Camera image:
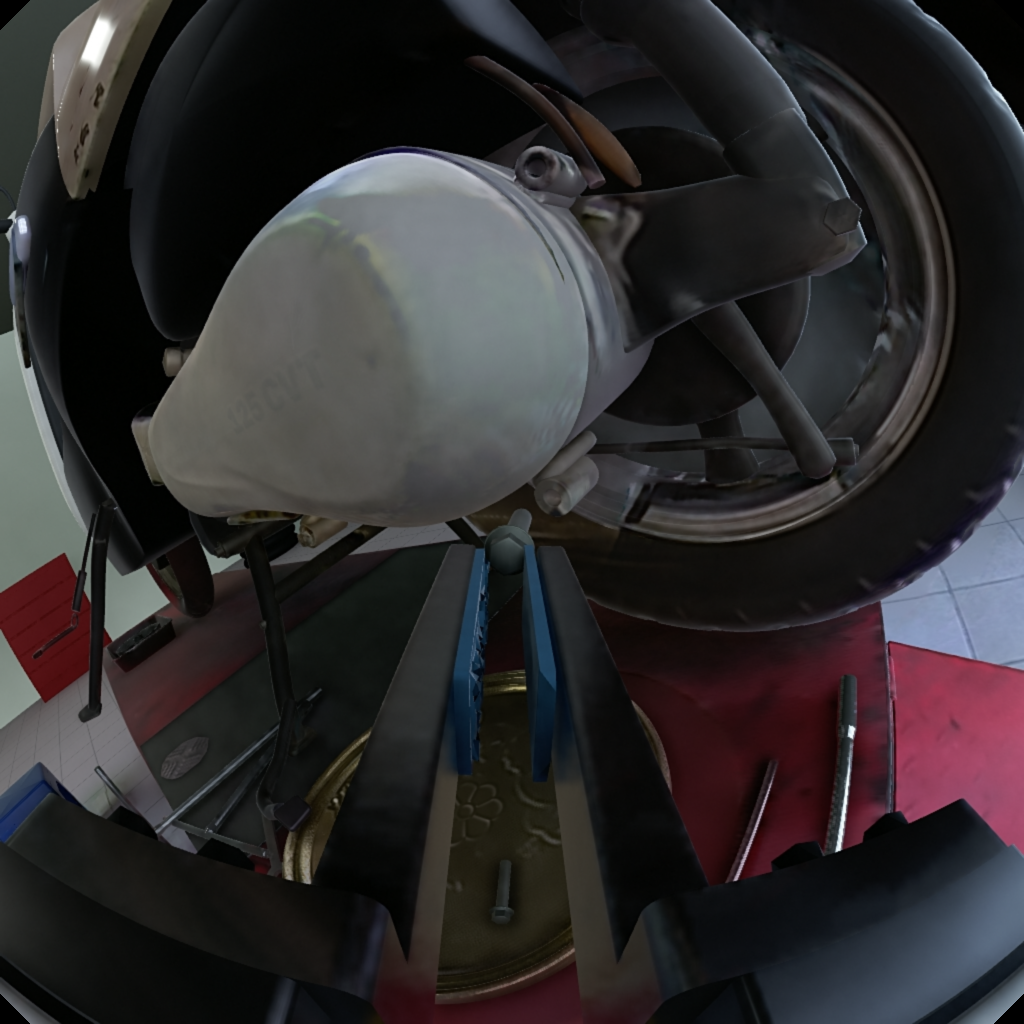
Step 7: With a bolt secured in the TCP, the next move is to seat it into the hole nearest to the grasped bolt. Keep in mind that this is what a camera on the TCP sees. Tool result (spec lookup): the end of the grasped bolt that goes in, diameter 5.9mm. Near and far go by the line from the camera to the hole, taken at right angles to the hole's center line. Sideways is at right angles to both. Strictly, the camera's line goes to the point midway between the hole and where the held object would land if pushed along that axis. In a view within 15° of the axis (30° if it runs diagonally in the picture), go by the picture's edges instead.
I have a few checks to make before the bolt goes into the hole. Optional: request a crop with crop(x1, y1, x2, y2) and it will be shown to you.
crop(430, 390, 630, 590)
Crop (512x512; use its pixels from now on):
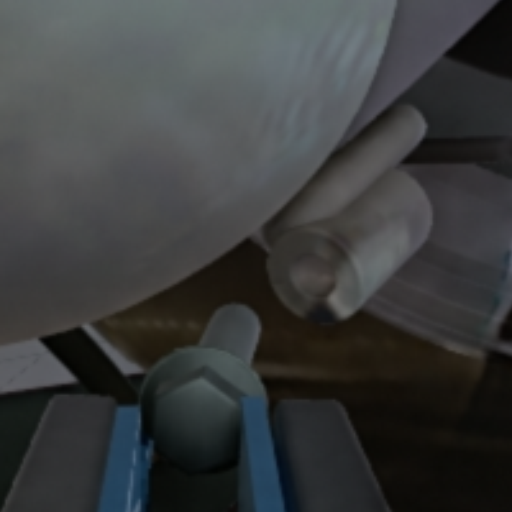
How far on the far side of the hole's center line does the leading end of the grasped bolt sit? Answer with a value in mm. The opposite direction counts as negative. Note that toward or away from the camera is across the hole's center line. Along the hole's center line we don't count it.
-9
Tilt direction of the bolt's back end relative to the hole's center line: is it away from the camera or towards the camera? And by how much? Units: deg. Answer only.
29° towards
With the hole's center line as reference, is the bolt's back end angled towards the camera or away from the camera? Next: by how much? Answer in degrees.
29° towards
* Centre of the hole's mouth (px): [313, 277]
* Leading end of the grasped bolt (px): [235, 326]
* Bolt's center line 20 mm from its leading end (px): [218, 370]
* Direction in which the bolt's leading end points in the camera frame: [0.11, -0.21, 0.97]
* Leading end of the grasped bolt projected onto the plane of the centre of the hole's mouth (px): [339, 232]
